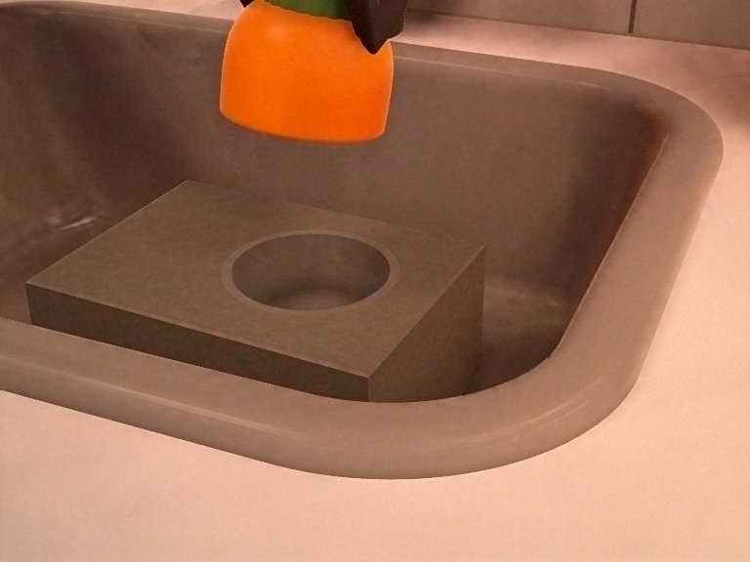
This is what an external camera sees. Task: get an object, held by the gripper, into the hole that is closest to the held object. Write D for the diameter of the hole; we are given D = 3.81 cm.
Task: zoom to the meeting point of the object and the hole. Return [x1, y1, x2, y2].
[60, 0, 500, 440]
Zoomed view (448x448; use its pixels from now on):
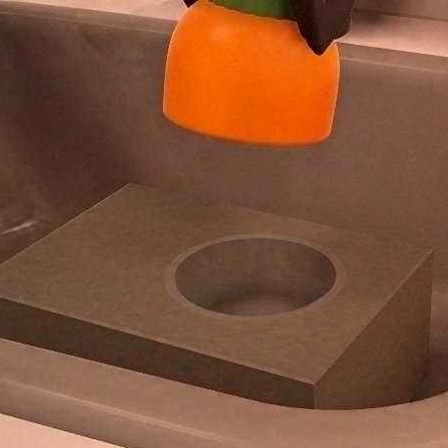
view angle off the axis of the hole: 61.6°
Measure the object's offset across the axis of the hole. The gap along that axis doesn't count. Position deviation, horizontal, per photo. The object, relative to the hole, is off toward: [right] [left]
Left
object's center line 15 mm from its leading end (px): (255, 53)
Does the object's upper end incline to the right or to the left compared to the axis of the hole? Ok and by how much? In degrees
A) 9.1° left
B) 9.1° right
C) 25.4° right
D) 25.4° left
B
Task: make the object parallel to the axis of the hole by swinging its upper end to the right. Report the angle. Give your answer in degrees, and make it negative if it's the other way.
-9.1
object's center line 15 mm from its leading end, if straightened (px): (244, 54)
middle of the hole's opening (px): (255, 274)
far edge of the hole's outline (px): (253, 238)
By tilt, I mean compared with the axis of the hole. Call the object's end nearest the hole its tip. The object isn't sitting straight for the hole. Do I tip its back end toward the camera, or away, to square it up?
Toward
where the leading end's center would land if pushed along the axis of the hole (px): (251, 273)
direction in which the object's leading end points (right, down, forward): [-0.15, 0.92, 0.37]
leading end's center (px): (246, 121)
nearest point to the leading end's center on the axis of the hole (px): (250, 122)
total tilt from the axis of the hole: 11.2°
